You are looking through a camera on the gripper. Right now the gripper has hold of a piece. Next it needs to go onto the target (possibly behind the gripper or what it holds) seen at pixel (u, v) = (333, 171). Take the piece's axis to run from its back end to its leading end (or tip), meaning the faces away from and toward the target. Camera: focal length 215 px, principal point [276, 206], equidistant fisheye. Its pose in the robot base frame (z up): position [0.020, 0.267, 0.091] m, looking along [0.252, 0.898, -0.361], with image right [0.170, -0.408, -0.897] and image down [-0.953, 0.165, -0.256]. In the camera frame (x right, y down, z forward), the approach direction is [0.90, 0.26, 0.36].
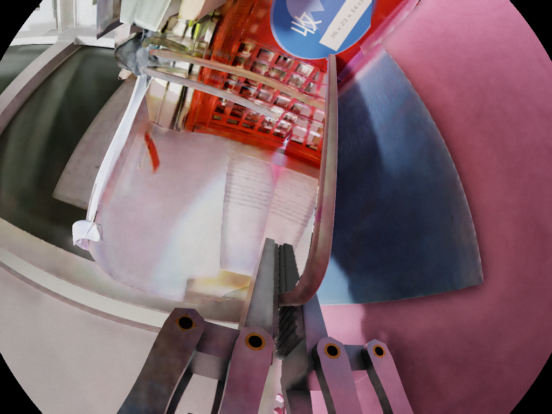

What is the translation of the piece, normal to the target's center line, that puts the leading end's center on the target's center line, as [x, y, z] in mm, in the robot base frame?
[3.5, -10.6, 0.0]
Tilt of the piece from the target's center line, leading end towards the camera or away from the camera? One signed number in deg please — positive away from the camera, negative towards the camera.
-13
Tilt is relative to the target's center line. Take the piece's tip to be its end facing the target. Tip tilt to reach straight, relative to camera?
13° away from the camera.
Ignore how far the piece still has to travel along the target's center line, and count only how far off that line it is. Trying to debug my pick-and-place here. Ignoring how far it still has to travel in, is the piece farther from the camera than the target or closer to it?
Farther
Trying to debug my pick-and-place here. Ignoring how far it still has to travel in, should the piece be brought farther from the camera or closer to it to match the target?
Closer
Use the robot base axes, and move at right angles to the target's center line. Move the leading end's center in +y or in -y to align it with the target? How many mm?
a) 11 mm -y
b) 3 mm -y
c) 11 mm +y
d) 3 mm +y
a
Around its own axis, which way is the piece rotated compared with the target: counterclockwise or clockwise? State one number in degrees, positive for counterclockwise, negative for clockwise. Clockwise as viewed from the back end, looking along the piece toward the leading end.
1
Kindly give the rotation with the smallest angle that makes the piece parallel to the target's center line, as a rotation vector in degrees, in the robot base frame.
[12, -5, 0]
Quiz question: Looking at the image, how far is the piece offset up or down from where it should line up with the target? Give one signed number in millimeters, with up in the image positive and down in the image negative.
-8 mm
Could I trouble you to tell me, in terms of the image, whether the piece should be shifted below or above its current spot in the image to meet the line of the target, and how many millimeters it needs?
Above, 8 mm
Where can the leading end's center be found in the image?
[298, 169]
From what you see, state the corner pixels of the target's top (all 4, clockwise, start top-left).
[378, 40], [483, 285], [275, 303], [287, 143]
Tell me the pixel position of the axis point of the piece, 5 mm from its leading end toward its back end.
[292, 167]
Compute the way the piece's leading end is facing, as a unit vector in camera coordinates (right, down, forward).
[0.94, 0.30, 0.14]
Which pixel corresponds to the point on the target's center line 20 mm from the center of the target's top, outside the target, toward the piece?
[311, 162]
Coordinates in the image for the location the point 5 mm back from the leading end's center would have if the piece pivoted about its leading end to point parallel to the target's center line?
[292, 167]
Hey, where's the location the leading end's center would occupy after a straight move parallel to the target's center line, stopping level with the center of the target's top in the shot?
[324, 179]
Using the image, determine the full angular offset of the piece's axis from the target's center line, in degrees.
13°
